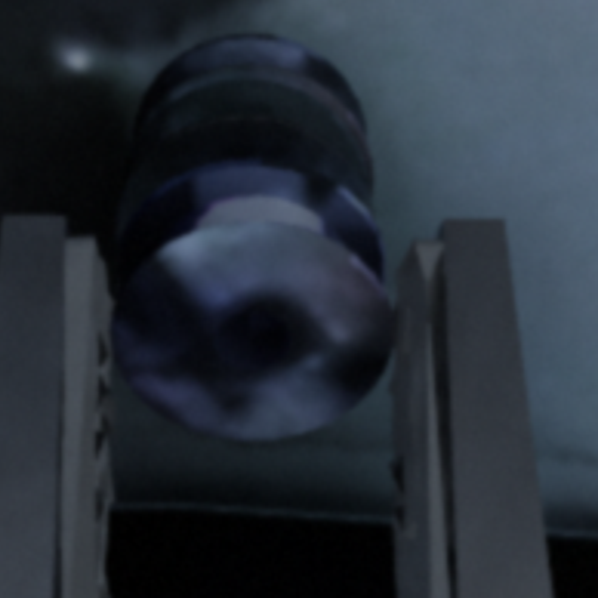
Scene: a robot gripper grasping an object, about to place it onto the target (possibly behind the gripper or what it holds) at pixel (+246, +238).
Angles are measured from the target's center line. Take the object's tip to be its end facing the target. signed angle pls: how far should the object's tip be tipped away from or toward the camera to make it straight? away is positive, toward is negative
+11°
